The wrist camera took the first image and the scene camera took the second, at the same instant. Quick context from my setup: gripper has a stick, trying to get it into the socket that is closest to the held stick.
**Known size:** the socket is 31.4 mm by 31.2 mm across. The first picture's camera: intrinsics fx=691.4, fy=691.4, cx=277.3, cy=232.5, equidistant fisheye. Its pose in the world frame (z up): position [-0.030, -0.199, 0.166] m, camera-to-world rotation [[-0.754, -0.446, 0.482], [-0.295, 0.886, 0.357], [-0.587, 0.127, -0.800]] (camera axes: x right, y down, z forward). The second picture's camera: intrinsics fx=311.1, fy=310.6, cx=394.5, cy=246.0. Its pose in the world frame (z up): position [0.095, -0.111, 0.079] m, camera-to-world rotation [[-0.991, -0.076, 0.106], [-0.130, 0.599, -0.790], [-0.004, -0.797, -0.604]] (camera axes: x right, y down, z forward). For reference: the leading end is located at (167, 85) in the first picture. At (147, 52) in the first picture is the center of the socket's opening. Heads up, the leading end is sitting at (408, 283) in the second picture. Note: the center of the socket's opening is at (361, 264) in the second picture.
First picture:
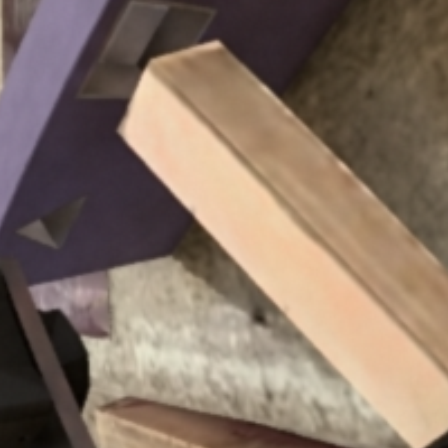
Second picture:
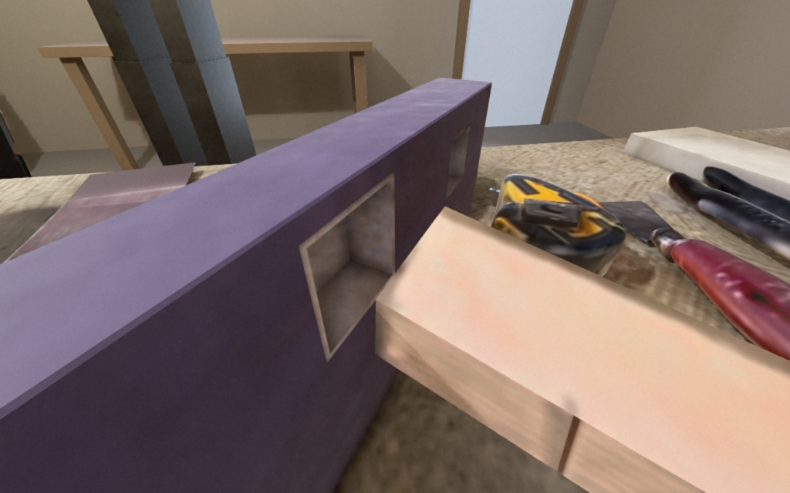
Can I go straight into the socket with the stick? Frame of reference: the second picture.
Not yet. Swing the stick's rear end 9 deg up in the image and 6 deg towards the camera, pivoting on its leading end. Twist it 11 deg clockwise, as seen from its rear end. Then push it straight in.
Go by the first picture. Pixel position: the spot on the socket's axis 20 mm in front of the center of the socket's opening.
(186, 96)
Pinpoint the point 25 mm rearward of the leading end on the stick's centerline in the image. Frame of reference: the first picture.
(228, 147)
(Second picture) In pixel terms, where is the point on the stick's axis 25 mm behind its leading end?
(518, 344)
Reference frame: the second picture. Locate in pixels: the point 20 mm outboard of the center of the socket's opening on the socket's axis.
(439, 292)
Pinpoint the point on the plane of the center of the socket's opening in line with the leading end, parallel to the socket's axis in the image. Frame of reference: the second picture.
(357, 265)
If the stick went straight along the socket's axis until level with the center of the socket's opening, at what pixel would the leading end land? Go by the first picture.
(142, 55)
